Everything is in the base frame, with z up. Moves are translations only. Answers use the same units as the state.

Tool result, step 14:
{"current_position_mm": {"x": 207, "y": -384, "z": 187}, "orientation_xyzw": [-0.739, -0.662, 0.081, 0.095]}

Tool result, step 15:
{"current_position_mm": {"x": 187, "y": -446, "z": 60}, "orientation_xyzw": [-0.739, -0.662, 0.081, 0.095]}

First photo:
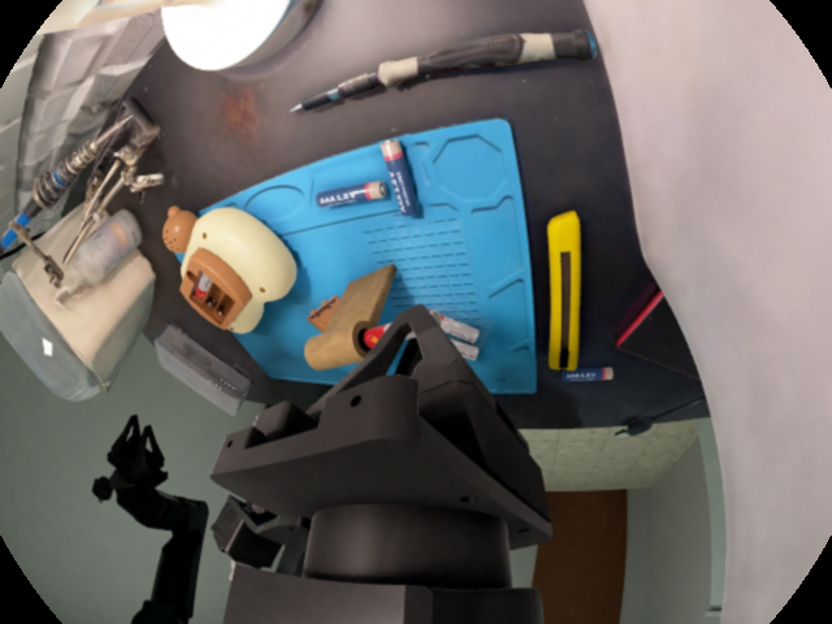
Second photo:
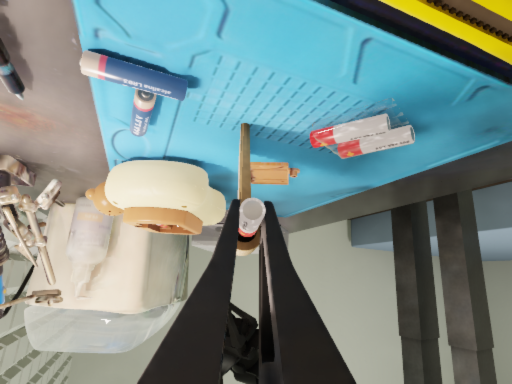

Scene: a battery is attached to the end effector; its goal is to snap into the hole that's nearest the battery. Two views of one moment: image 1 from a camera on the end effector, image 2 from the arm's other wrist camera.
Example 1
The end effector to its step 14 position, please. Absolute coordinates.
{"x": 207, "y": -384, "z": 187}
